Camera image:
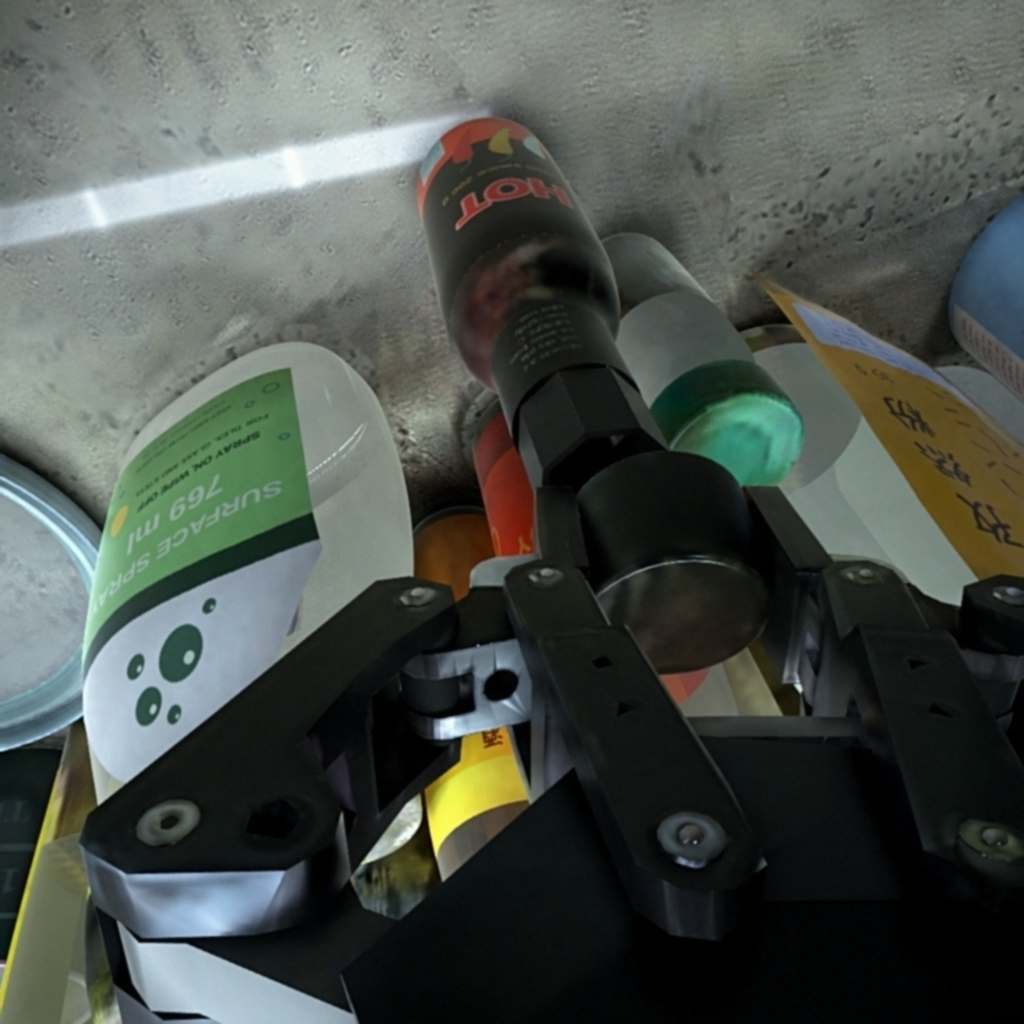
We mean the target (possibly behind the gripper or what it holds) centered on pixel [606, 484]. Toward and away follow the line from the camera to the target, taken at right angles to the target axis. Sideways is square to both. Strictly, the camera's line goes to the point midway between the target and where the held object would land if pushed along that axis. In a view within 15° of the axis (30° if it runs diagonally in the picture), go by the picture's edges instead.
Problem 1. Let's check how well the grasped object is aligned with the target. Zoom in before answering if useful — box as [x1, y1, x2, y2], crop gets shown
[420, 360, 740, 680]
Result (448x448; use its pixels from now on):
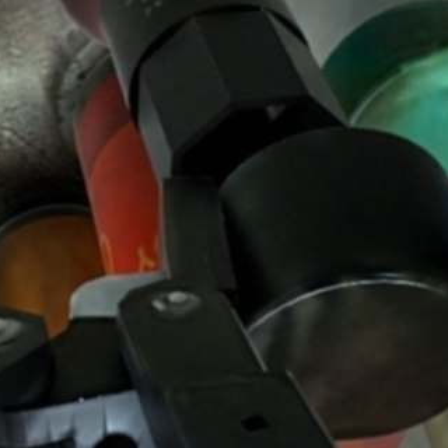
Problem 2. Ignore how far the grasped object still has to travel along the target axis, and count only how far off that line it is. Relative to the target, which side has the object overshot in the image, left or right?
Right
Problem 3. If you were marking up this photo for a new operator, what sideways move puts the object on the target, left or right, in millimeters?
Left, 6.0 mm
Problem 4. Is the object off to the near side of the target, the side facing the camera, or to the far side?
far
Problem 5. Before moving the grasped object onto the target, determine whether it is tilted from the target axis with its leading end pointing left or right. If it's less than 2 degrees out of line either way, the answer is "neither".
right
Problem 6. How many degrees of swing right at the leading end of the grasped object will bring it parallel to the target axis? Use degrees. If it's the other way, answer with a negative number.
-10
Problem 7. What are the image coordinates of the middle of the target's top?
[260, 174]
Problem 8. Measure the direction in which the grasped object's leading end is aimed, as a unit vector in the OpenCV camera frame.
[-0.03, -0.70, 0.72]
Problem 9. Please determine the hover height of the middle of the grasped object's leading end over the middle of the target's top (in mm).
11.0 mm
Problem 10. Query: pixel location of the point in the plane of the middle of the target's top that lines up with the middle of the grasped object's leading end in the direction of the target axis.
[305, 170]
